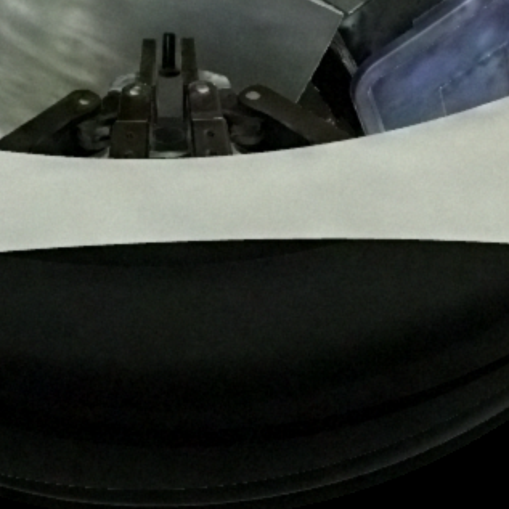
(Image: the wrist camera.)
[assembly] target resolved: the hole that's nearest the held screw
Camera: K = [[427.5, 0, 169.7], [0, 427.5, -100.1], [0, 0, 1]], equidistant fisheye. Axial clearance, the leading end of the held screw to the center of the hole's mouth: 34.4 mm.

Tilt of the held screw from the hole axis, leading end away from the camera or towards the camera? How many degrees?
6° towards
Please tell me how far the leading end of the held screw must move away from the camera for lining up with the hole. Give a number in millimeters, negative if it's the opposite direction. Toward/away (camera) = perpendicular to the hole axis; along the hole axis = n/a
2.9
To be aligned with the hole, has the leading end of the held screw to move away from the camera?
Yes
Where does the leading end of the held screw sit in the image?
(168,76)
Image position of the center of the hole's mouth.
(167,134)
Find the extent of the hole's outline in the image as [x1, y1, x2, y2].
[151, 127, 183, 142]
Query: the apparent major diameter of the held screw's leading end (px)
24
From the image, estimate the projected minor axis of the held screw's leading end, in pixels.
7
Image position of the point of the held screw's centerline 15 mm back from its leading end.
(168,46)
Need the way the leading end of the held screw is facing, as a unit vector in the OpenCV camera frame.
[-0.02, 0.99, -0.12]
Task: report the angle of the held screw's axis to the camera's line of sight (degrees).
73
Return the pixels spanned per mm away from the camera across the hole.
1.0
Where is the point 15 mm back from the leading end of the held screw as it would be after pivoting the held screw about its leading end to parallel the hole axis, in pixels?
(168,47)
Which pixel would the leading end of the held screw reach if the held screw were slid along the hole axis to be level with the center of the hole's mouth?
(167,137)
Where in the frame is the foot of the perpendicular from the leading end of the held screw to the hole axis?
(168,74)
